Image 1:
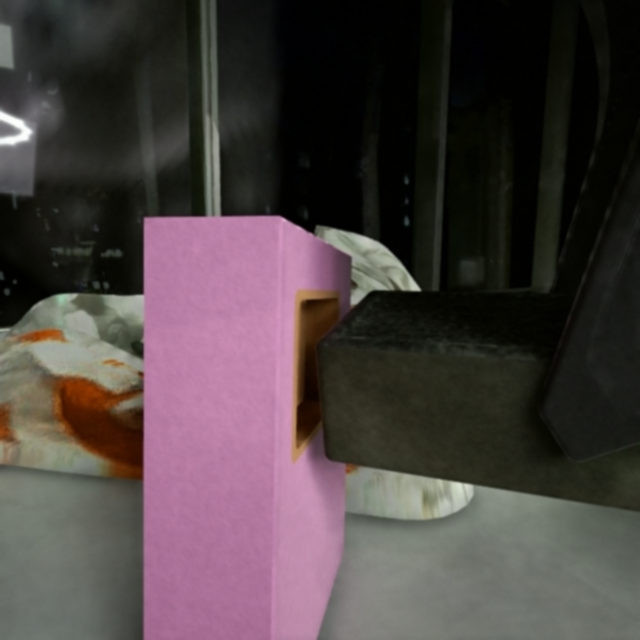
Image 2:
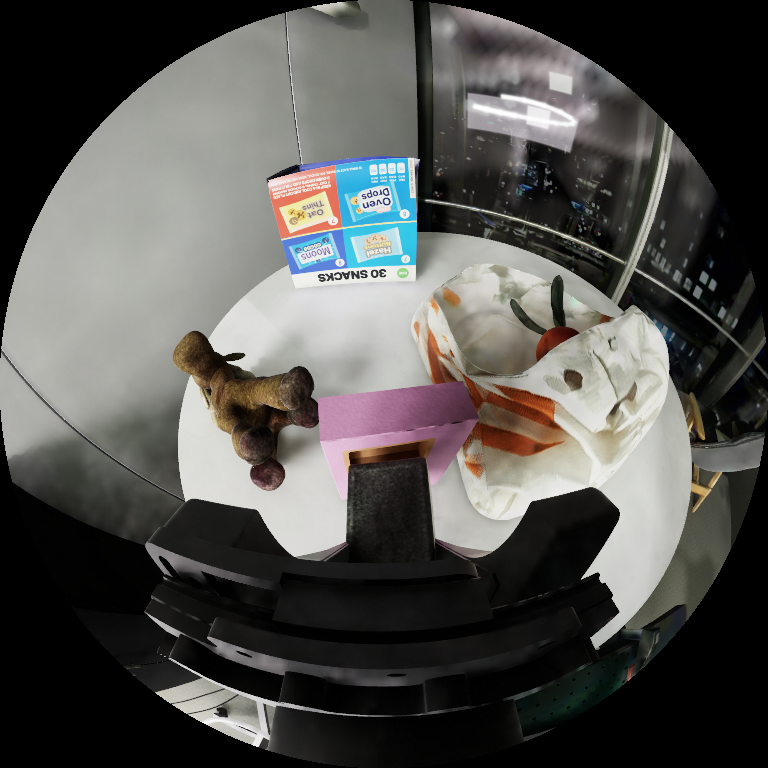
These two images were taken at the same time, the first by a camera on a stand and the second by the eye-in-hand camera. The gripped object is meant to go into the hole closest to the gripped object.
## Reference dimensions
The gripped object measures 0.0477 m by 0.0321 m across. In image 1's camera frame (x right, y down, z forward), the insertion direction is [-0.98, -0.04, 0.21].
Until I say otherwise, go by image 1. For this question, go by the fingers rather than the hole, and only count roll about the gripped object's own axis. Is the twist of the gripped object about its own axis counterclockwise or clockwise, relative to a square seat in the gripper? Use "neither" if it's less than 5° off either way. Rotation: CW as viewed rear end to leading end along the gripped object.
Counterclockwise
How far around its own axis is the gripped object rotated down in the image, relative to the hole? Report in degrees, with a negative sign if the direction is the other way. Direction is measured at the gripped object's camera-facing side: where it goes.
15
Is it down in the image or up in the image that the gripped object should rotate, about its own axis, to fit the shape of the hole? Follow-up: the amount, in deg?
15° up
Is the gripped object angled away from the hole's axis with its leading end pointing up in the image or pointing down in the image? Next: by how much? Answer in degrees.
1° up
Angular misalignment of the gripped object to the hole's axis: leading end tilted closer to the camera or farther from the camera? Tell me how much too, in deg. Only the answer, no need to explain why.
9° farther
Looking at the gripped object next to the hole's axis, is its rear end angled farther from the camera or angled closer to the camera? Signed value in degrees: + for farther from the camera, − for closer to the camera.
-9
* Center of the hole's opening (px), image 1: x=321, y=361
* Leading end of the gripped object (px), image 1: x=348, y=365
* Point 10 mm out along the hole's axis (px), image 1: x=356, y=363
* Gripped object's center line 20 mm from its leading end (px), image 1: x=420, y=370
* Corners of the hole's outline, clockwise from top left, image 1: x=298, y=299, x=338, y=297, x=335, y=401, x=295, y=452
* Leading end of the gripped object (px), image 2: x=390, y=469
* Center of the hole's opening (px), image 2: x=388, y=458
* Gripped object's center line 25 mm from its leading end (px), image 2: x=392, y=506
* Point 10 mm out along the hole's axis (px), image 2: x=391, y=472
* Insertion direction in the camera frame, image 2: [-0.18, -0.76, 0.62]
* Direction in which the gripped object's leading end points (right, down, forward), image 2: [-0.02, -0.76, 0.64]
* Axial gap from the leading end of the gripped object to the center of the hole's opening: 7.8 mm
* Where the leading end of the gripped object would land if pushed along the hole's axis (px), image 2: x=388, y=458
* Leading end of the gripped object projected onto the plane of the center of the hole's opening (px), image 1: x=320, y=363
